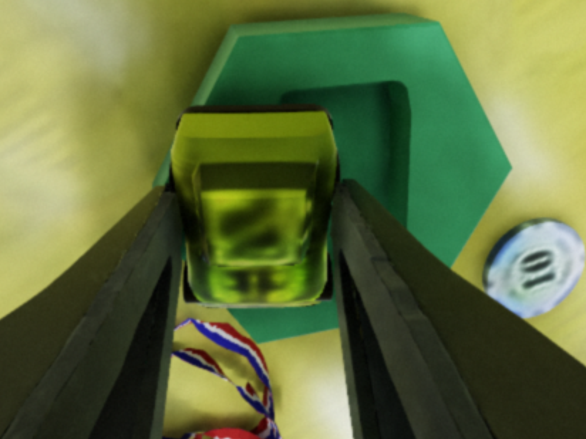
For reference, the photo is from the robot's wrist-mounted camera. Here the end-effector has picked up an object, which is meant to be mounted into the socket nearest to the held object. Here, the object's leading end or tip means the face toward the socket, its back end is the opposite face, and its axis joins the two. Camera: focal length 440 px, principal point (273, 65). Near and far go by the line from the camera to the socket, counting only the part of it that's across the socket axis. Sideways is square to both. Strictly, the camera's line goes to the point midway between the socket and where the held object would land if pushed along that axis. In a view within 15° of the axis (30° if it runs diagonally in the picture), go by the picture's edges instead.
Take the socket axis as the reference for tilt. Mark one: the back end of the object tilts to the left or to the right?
left
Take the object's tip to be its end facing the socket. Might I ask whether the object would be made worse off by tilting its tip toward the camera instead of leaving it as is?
Yes
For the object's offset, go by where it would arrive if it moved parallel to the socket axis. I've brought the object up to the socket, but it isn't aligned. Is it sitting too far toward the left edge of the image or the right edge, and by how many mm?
The left edge, 21.2 mm
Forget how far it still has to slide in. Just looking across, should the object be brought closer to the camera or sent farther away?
farther away
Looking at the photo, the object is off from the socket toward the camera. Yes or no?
Yes
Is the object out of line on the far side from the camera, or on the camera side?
On the camera side, 12.5 mm.
